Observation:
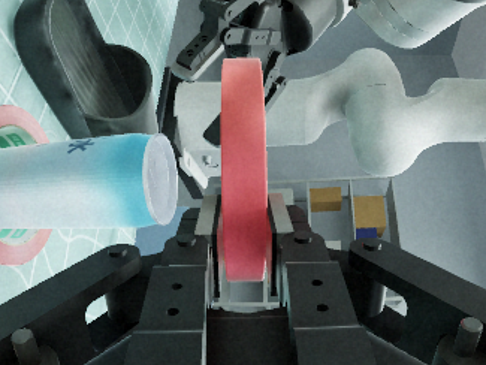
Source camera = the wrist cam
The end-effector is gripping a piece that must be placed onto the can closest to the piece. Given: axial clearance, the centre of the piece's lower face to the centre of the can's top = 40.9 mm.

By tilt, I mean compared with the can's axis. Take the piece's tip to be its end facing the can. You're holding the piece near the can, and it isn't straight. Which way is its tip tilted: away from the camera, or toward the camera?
toward
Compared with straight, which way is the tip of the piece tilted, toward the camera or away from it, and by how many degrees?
Toward the camera, 9°
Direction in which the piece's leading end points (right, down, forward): [-1.00, 0.02, 0.03]
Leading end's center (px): (226, 170)
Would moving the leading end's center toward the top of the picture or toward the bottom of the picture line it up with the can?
Down
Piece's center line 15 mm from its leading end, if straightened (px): (260, 168)
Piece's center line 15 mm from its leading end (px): (260, 169)
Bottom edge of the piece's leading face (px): (228, 278)
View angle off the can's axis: 71°
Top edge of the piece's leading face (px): (224, 62)
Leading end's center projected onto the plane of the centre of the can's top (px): (139, 175)
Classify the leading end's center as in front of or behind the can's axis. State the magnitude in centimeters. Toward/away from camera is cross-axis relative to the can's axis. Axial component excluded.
Can't tell exactly from this view: probably between 3.90 cm in front and 2.80 cm in front. A closer look or another angle would help.
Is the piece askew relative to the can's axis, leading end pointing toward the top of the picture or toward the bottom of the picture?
Up
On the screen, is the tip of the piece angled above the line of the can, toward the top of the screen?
Yes
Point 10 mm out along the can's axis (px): (181, 178)
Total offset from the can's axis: 3.37 cm
